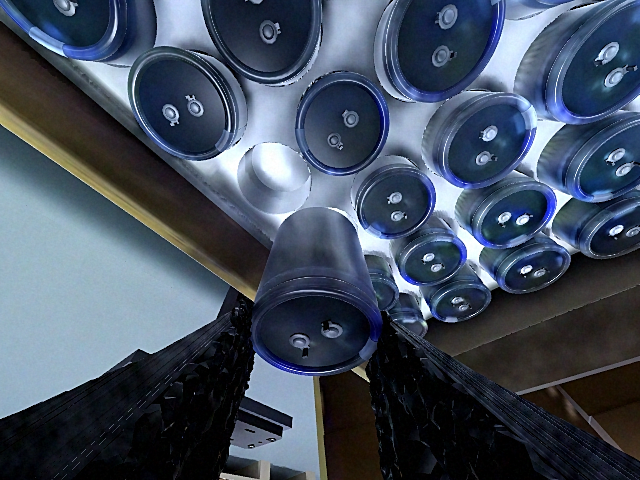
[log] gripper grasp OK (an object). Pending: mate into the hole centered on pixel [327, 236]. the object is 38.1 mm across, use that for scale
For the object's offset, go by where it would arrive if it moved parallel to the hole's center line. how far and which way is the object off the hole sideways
5.4 mm left

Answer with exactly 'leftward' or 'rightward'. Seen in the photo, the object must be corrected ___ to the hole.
rightward

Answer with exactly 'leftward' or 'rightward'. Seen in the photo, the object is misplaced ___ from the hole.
leftward

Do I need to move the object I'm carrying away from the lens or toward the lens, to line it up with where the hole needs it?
I need to move it away from the lens.

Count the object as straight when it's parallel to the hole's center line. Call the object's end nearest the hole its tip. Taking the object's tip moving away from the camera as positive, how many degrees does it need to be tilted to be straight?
-4°

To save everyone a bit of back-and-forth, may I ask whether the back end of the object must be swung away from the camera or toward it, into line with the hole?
Away
